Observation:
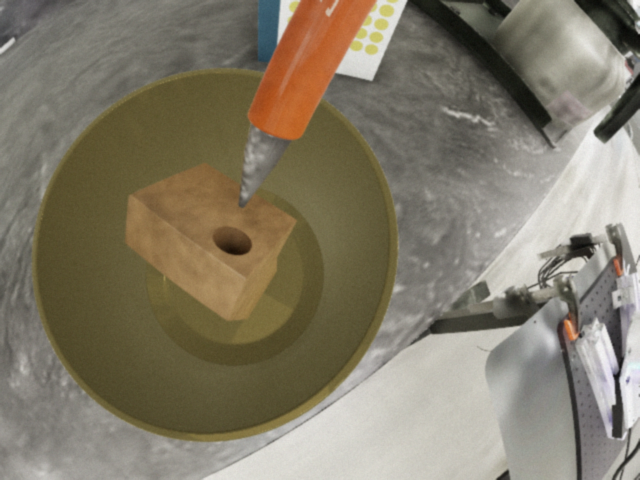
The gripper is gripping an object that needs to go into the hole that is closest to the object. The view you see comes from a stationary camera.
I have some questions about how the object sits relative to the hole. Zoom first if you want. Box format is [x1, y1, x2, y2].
[110, 60, 380, 330]
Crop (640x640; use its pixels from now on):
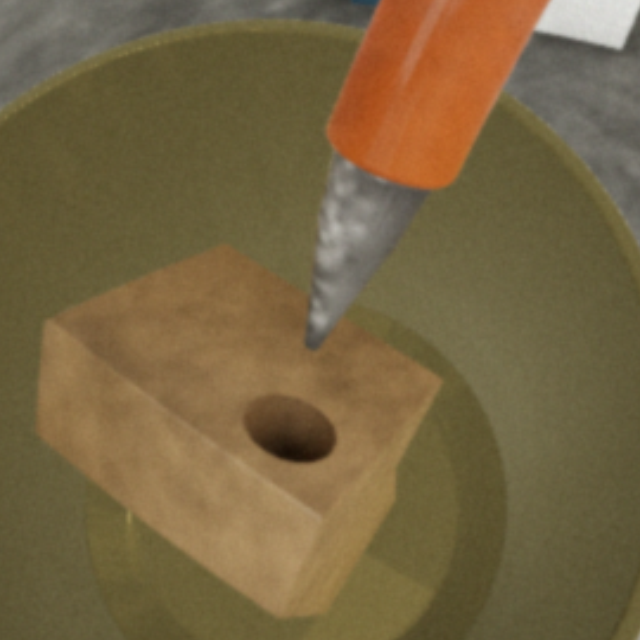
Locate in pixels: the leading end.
(310, 347)
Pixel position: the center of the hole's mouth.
(290, 427)
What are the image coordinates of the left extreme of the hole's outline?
(244, 409)
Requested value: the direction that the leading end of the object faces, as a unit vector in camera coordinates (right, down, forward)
[-0.44, 0.68, 0.59]
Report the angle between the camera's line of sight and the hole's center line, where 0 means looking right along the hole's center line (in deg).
51°
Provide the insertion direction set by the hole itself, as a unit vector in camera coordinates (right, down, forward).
[-0.46, 0.72, 0.51]
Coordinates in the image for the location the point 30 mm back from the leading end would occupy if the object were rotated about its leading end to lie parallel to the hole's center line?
(434, 74)
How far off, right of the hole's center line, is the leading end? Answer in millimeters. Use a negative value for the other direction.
-1
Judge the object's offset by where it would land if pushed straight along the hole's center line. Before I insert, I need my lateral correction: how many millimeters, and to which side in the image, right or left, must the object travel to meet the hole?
1 mm, right
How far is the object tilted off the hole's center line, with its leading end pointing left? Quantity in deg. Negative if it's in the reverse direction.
-1
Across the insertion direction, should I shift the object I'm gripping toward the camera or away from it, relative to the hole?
I should shift it away from the camera.
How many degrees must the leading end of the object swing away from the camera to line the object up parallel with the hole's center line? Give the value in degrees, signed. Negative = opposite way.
-5
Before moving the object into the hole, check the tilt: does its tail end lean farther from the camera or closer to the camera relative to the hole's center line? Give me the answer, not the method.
closer
